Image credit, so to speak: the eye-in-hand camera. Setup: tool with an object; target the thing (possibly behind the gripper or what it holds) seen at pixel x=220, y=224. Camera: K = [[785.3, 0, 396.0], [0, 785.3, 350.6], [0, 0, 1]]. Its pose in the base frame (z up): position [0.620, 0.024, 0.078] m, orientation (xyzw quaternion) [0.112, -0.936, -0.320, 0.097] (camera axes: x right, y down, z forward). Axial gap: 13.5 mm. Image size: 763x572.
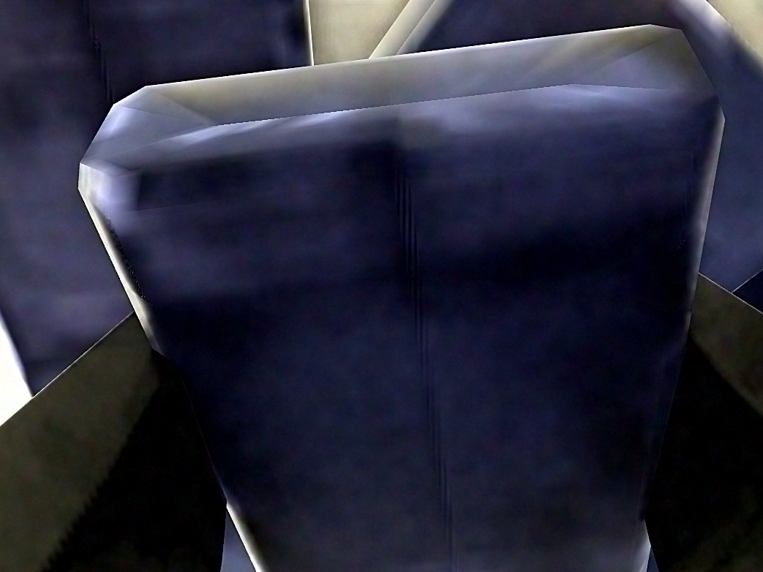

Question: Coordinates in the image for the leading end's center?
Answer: [431, 331]
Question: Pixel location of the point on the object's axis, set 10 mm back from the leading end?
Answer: [435, 425]
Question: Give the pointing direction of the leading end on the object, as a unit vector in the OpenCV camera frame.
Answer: [0.00, -0.69, 0.73]
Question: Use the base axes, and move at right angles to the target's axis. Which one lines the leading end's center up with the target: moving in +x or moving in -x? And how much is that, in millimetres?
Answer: 17.5 mm +x
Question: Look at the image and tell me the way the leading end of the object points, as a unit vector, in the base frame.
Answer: [-0.09, -0.11, -0.99]
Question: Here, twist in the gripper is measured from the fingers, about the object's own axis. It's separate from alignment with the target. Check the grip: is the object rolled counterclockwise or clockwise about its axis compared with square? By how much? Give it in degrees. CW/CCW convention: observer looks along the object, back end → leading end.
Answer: 6° counterclockwise
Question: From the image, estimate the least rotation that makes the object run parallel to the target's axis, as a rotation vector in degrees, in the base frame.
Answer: [6, -5, 0]
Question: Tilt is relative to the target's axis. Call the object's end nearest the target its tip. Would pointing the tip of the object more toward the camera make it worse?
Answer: Yes
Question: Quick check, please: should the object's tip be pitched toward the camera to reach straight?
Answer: No
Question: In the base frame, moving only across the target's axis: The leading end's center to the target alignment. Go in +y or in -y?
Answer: +y
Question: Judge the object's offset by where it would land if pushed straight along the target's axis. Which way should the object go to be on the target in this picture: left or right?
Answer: left
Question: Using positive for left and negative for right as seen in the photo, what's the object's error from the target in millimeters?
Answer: -17.3 mm
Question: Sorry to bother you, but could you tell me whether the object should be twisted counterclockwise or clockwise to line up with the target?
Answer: Clockwise
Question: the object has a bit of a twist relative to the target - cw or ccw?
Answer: ccw
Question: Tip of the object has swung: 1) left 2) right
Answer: 2
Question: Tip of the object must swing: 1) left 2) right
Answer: 1
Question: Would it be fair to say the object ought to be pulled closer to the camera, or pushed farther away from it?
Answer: pulled
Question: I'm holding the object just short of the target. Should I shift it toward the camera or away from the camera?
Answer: I should shift it toward the camera.
